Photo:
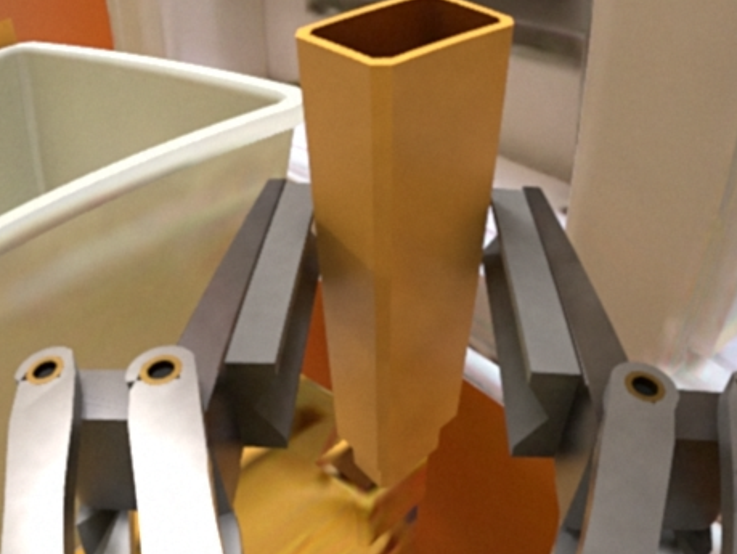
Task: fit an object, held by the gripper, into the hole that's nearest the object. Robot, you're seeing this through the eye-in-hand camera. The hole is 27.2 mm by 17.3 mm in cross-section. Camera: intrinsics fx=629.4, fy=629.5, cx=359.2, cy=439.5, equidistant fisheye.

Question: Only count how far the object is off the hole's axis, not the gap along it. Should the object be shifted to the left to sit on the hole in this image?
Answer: Yes
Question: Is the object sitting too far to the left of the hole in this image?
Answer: No
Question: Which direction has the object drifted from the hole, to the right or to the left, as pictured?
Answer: It has drifted to the right.
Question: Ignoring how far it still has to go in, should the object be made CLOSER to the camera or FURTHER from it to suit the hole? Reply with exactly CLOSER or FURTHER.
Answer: FURTHER
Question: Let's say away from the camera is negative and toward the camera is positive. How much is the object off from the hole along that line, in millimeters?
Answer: +7.9 mm
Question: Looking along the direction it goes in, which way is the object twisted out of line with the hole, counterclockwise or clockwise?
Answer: It's twisted 5.0° clockwise out of line.
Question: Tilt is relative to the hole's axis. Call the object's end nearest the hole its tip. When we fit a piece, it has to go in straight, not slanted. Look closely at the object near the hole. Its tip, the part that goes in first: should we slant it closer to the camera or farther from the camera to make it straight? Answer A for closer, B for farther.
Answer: A
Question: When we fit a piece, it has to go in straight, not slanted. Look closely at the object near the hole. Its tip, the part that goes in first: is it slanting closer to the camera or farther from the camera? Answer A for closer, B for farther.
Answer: B
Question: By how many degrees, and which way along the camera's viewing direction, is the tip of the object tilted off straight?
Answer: 13.3° away from the camera
